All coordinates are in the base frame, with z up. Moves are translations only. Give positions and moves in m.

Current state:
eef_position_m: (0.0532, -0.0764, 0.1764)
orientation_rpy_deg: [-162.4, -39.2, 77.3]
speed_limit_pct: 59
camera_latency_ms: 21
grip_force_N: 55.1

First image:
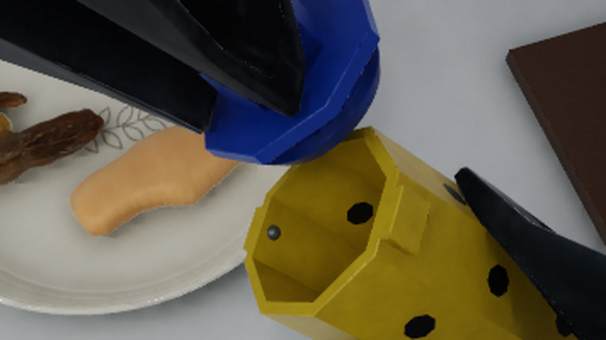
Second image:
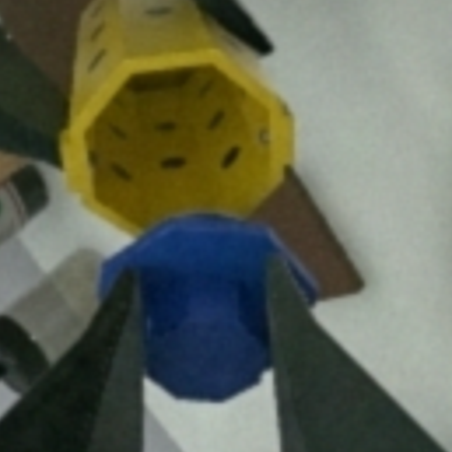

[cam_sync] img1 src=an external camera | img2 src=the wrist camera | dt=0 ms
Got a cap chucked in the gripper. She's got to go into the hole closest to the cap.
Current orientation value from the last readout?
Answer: [-162.4, -39.2, 77.3]
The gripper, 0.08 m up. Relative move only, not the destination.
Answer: (0.0000, 0.0000, 0.0800)
